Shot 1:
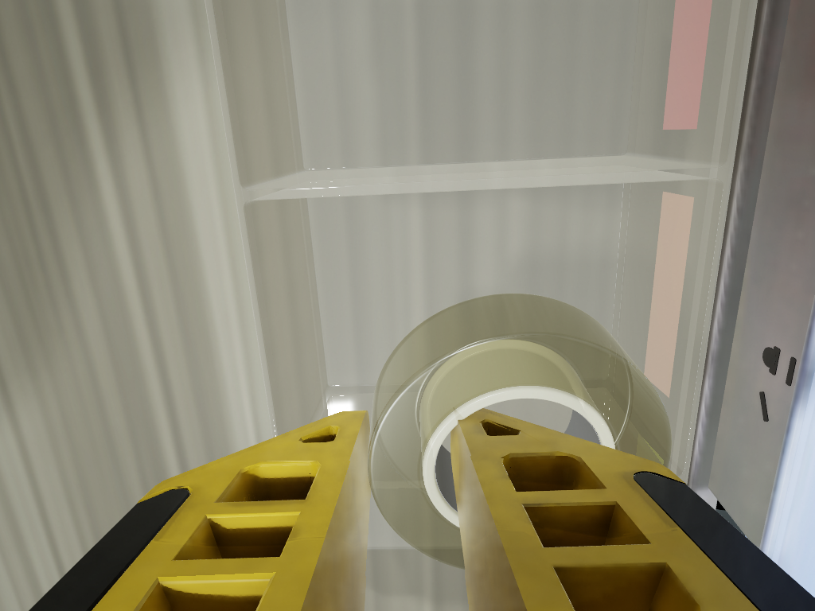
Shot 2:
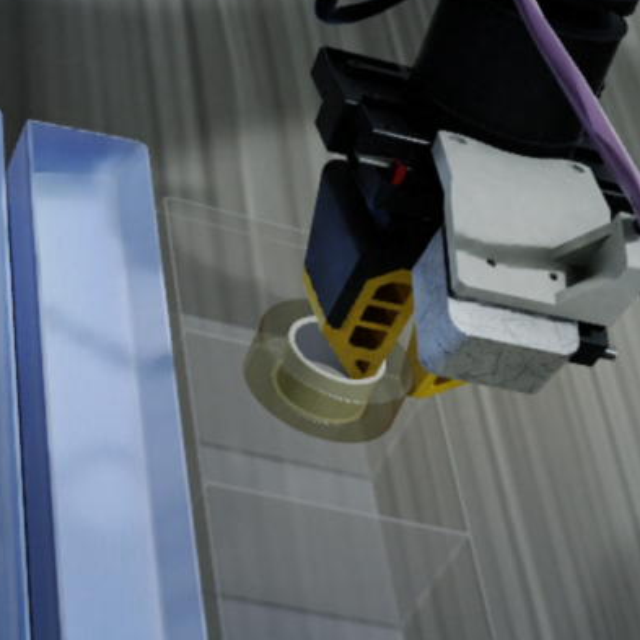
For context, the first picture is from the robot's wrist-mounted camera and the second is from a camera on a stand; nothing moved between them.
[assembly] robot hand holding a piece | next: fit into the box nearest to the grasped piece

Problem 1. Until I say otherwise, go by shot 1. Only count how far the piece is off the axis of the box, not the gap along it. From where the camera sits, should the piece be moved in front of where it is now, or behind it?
in front
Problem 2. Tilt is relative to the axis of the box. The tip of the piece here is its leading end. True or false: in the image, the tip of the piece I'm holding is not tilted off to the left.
False
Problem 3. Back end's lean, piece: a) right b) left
a
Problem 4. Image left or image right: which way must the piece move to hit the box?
Image left
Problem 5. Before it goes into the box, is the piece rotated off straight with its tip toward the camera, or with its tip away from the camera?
It's rotated with its tip toward the camera.
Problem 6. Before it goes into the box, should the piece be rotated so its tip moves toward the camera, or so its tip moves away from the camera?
It should be rotated so its tip moves away from the camera.
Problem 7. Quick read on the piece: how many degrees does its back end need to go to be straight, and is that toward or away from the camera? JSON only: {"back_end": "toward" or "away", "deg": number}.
{"back_end": "toward", "deg": 6}
